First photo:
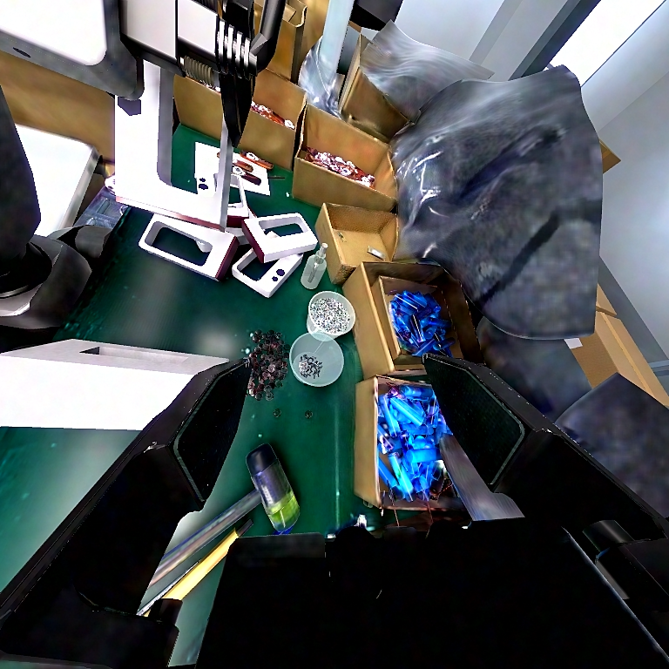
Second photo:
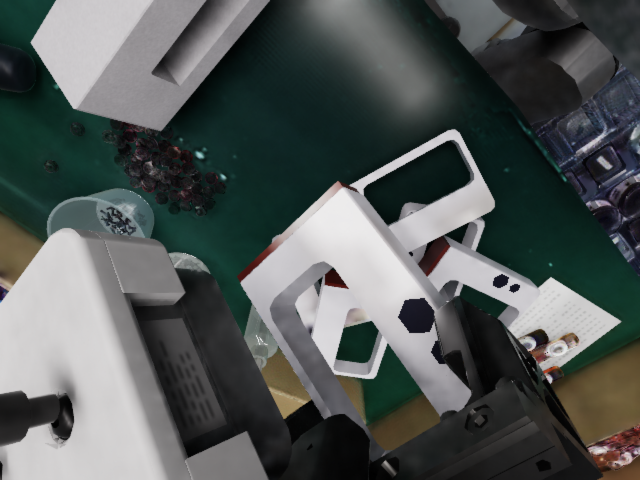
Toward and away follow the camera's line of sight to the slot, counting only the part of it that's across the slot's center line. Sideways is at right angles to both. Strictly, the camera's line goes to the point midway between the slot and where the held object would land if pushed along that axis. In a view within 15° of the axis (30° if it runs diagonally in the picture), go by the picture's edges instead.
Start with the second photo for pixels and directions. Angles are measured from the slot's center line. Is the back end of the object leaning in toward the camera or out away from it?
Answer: toward
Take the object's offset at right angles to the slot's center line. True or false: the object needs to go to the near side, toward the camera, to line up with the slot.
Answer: False
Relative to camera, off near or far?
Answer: Near
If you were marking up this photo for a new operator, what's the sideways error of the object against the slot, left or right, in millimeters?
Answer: Left, 22.7 mm
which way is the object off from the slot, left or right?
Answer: left
